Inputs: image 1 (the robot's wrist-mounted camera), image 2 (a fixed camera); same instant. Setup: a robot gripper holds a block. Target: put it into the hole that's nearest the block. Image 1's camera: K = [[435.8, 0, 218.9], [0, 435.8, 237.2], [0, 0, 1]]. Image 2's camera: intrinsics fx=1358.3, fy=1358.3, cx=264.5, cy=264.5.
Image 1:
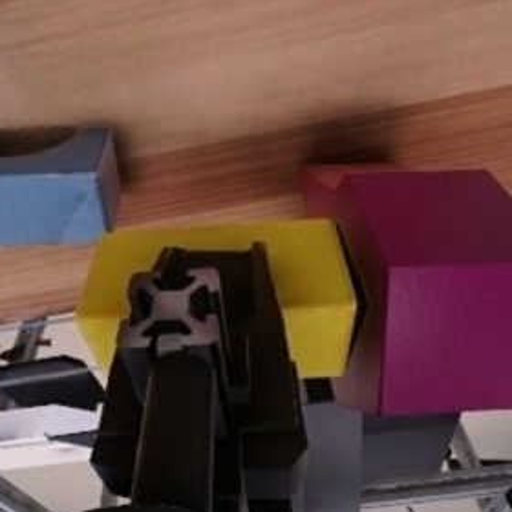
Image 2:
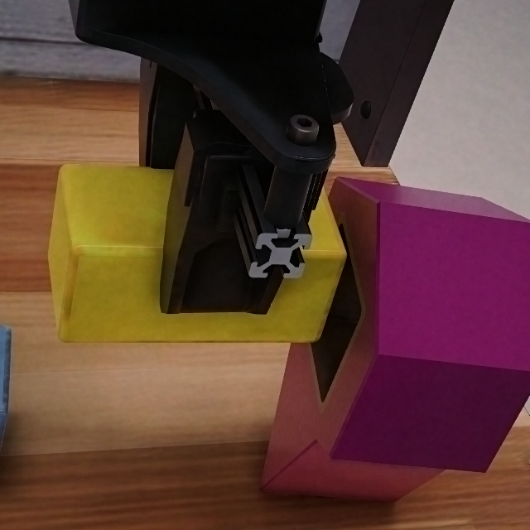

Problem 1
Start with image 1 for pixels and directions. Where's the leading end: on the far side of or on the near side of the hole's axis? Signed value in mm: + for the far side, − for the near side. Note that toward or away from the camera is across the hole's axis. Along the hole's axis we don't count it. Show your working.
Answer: Image 1: leading end at (340, 296), hole at (339, 296)
Image 2: leading end at (320, 257), hole at (332, 312)
Let g be the gap along the axis, d the offset away from image 1's camera, and s the offset downward in image 1
s ≈ -0.1 mm
In image 1 it looks -0.1 mm out along the axis: 0.96 g + 0.29 d = -0.1
In image 2 it looks -12.2 mm across the axis (down is positive): 0.99 d - 0.14 s = -12.2
Solving: g = 3.6 mm, d = -12.3 mm
=> -12.3
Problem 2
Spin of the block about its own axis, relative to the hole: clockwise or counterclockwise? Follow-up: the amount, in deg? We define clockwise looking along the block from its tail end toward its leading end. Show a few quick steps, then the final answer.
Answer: Across its leading end, its midline runs from (330, 255) to (352, 345)
Matched to the hole, that would run from (330, 255) to (352, 345)
So it's rolled about 0°
=> 0°
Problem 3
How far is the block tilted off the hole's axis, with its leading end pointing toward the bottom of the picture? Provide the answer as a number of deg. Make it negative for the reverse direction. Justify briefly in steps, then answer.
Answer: Leading end at (340, 296)
50 mm back along its center line: (142, 306)
If it were straight, that would be at (137, 304)
The difference has a component of 2.7 px toward the bottom of the picture
At about 4.03 px/mm, that's 2.7 / 4.03 = 0.7 mm
Its tail end leans asin(0.7 / 50) = 1° that way, so its leading end points toward the top of the picture
=> -1
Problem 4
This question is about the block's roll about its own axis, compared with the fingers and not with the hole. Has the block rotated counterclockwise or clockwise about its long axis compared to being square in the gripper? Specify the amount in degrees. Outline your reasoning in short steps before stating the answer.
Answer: Across its leading end, its midline runs from (330, 255) to (352, 345)
Square in the fingers, that would run from (330, 256) to (352, 344)
So it's rolled about 2° clockwise
=> Clockwise, 2°
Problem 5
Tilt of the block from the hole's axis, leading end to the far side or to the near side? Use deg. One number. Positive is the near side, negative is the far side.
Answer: +6
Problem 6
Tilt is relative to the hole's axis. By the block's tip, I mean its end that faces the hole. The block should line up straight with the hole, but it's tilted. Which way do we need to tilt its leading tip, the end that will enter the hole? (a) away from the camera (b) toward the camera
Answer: a
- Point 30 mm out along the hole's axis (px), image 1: (231, 300)
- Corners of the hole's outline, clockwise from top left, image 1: (336, 219), (368, 305), (343, 375), (319, 290)
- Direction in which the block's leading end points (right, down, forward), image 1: [1.00, -0.06, -0.08]
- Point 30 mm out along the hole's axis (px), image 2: (205, 297)
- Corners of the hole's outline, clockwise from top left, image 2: (341, 219), (362, 312), (322, 405), (305, 312)
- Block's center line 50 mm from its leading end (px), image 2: (105, 253)
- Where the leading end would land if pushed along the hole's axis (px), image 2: (335, 259)
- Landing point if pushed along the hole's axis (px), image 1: (354, 295)
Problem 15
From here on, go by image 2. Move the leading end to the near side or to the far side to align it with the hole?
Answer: Near side
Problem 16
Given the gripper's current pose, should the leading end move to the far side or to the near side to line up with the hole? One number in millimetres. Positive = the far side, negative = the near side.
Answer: -2.1
